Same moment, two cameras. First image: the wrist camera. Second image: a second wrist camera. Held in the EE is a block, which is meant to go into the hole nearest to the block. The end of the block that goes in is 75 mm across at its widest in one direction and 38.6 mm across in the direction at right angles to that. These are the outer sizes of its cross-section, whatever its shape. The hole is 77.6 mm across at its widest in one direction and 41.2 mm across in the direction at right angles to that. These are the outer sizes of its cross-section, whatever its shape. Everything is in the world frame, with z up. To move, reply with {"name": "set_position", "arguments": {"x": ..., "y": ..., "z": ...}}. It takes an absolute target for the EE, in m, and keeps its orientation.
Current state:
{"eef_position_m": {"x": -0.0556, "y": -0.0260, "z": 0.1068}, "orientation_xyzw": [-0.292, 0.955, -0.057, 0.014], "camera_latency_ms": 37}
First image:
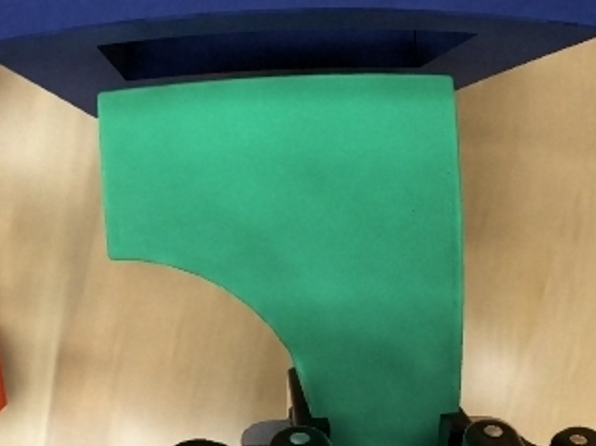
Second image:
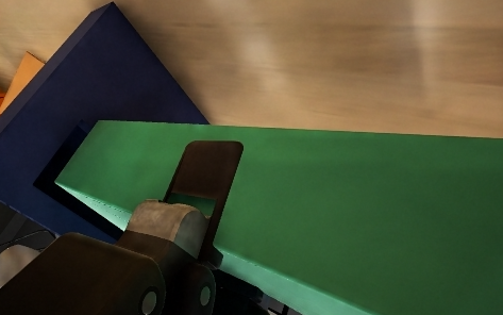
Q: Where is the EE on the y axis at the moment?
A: -0.0260 m
